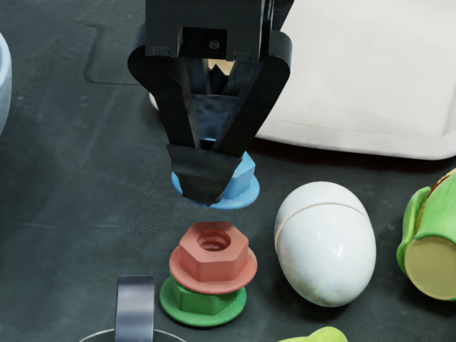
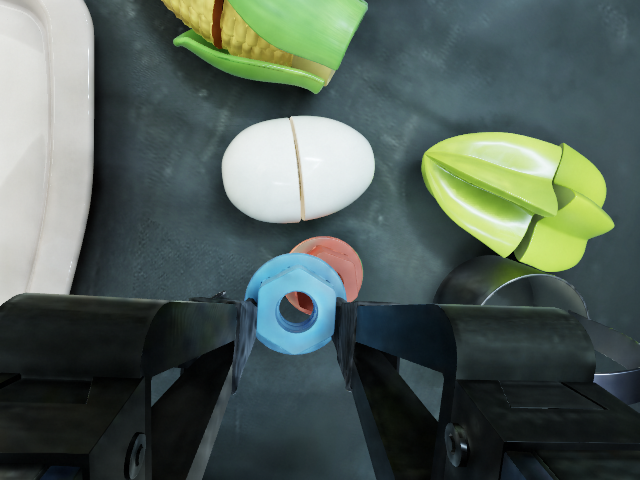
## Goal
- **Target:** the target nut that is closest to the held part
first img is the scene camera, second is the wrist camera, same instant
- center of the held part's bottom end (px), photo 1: (215, 185)
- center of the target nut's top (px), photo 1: (213, 240)
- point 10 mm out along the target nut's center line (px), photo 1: (214, 220)
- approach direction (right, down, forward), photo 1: [-0.03, 0.80, 0.60]
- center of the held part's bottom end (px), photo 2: (296, 303)
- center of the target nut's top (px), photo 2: (327, 285)
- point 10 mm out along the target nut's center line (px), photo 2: (331, 294)
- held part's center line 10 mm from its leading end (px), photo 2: (296, 309)
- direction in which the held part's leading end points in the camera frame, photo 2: [-0.08, -0.04, 1.00]
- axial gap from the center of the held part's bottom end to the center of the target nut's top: 16.6 mm
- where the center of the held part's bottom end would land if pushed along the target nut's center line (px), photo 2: (292, 287)
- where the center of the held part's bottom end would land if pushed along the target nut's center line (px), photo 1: (214, 218)
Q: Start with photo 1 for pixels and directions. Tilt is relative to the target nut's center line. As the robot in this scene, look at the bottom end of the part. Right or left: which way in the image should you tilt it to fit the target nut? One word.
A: right
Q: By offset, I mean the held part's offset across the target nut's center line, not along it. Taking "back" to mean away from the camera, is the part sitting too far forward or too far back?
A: too far back
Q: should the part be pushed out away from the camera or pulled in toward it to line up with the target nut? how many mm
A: pulled in toward the camera, 13.5 mm
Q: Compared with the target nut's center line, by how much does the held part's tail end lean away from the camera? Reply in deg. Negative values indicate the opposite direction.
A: 3
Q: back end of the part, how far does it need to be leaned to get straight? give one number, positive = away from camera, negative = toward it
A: -3°
